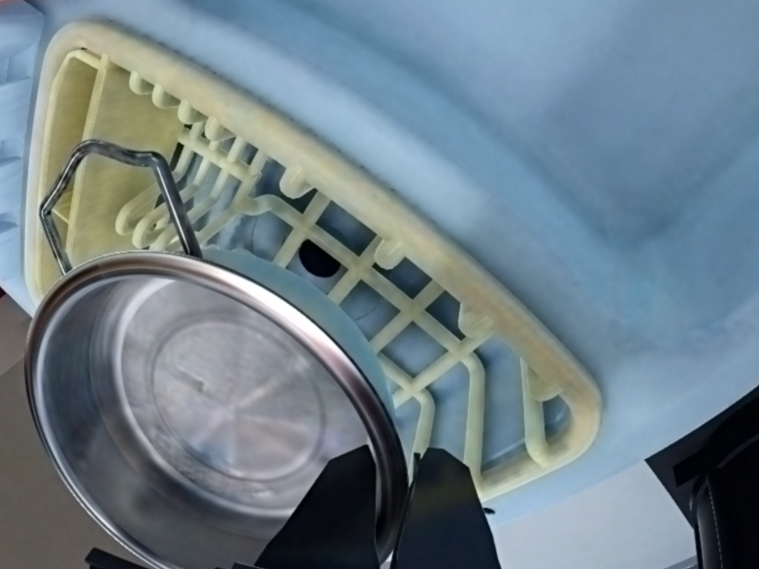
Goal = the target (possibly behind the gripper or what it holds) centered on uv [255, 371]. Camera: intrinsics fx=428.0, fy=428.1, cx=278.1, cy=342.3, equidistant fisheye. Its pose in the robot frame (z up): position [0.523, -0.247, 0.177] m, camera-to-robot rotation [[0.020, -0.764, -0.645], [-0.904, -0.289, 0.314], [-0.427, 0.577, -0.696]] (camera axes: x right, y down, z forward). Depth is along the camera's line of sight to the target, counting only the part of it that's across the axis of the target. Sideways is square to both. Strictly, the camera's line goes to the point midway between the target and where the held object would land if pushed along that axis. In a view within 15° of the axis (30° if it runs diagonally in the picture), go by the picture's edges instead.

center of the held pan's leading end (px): (232, 407)
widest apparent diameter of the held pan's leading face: 302 px
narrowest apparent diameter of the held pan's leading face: 235 px
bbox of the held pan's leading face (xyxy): [109, 253, 388, 518]
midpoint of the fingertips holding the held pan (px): (390, 476)
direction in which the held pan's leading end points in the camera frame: [0.33, -0.40, 0.86]
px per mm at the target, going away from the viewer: 2.1
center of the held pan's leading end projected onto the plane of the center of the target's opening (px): (256, 374)
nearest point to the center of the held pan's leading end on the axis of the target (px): (230, 404)
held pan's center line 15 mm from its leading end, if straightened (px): (203, 445)
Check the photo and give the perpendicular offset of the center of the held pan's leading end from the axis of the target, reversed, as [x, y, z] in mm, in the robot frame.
[0.8, 0.4, 0.0]
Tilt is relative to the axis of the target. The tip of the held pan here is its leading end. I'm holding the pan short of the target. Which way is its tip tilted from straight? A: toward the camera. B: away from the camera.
B
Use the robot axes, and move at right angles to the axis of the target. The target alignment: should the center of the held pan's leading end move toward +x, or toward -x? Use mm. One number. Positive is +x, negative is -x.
0.8
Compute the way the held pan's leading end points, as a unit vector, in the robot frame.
[-0.25, 0.09, -0.97]
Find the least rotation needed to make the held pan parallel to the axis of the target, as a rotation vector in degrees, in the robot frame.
[-5, -14, 0]
